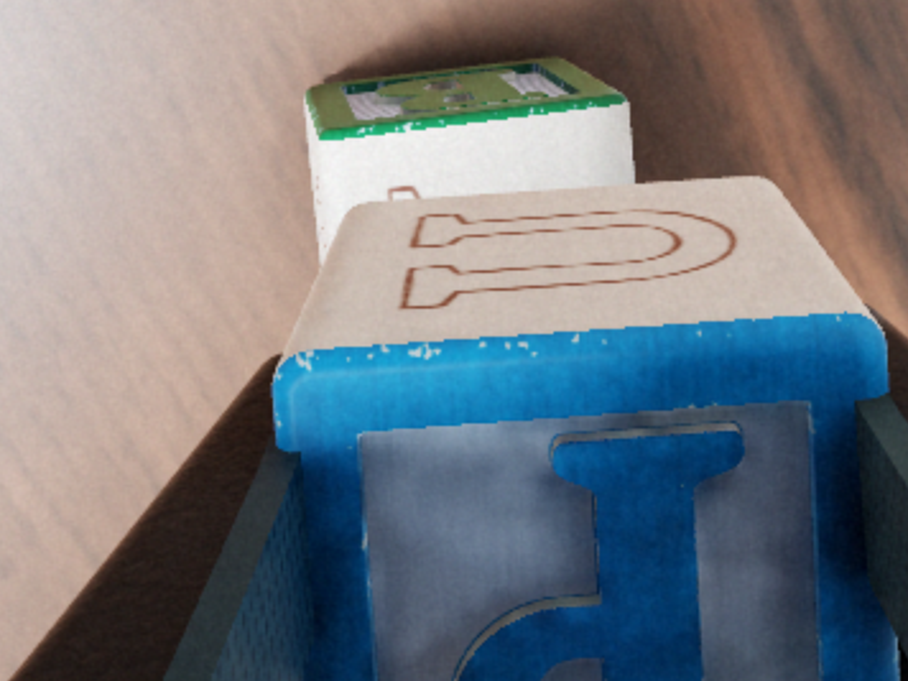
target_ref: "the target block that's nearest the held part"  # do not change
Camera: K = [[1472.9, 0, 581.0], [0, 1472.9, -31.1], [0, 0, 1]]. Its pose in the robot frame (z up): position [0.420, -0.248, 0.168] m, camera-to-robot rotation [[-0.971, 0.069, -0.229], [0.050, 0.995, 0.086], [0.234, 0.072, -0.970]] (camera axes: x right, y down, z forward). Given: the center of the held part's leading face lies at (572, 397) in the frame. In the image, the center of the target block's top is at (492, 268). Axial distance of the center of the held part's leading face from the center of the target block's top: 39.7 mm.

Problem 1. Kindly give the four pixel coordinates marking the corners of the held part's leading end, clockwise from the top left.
(338, 199), (779, 170), (797, 588), (369, 621)
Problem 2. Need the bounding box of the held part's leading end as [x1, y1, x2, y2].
[338, 170, 797, 621]
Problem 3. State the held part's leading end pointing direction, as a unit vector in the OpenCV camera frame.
[-0.05, -0.10, 0.99]
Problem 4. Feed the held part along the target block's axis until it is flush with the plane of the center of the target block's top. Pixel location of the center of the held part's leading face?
(478, 251)
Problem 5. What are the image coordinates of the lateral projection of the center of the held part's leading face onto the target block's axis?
(591, 419)
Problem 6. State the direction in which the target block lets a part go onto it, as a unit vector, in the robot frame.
[0.00, 0.00, -1.00]
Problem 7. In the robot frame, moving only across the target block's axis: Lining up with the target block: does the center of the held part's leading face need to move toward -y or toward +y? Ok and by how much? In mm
+y, 2 mm
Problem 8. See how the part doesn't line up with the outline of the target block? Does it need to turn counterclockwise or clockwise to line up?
counterclockwise
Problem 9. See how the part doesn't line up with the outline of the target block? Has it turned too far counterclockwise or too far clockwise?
clockwise
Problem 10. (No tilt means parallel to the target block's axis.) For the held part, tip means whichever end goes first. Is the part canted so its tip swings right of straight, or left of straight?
Right
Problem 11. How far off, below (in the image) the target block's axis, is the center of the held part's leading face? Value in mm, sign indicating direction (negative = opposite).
-2
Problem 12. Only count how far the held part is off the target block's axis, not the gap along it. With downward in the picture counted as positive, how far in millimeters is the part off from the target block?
-2 mm
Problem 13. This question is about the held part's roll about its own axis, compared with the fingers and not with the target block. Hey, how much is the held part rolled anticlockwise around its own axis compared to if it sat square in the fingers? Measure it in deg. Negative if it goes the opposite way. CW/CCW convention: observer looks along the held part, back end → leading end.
-1
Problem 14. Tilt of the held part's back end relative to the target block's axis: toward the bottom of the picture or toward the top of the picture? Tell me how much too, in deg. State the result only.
down, 1°
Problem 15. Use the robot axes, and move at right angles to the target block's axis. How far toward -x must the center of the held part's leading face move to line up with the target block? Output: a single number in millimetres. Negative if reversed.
+1
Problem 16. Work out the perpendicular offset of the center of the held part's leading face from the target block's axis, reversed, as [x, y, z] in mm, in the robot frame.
[-1.3, 1.8, 0.0]
